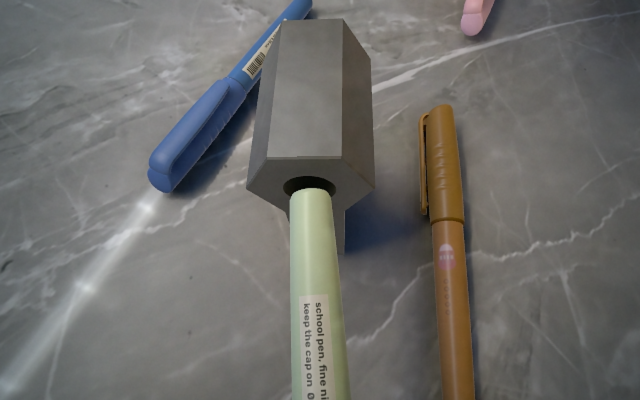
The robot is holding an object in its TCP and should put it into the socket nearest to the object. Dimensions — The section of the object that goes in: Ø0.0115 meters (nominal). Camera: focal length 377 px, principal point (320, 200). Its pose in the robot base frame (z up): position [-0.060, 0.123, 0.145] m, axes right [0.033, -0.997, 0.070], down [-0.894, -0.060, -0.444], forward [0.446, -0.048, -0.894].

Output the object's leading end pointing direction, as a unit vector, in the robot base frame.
[0.99, 0.10, 0.09]
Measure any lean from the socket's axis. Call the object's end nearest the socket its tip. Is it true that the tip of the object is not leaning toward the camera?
No
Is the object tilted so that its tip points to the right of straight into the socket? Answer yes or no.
no
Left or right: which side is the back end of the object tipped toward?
Right
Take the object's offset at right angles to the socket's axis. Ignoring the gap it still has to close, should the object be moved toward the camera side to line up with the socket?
No
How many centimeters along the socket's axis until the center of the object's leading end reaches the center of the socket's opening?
0.62 cm
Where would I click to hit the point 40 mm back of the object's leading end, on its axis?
(320, 378)
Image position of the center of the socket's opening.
(309, 189)
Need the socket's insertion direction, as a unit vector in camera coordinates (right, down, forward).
[0.03, -0.89, 0.45]
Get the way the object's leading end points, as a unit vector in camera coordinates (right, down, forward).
[-0.06, -0.93, 0.36]
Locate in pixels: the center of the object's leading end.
(310, 193)
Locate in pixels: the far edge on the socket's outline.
(309, 201)
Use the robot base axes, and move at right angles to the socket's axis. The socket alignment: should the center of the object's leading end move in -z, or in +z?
-z
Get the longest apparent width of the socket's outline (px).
53 px
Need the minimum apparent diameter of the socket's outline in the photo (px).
25 px
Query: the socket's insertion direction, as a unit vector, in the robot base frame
[1.00, 0.00, 0.00]
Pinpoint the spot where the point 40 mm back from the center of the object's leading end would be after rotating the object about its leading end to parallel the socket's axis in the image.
(300, 379)
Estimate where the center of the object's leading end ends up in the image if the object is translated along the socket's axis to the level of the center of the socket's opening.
(311, 170)
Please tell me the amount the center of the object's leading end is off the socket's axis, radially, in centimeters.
0.99 cm
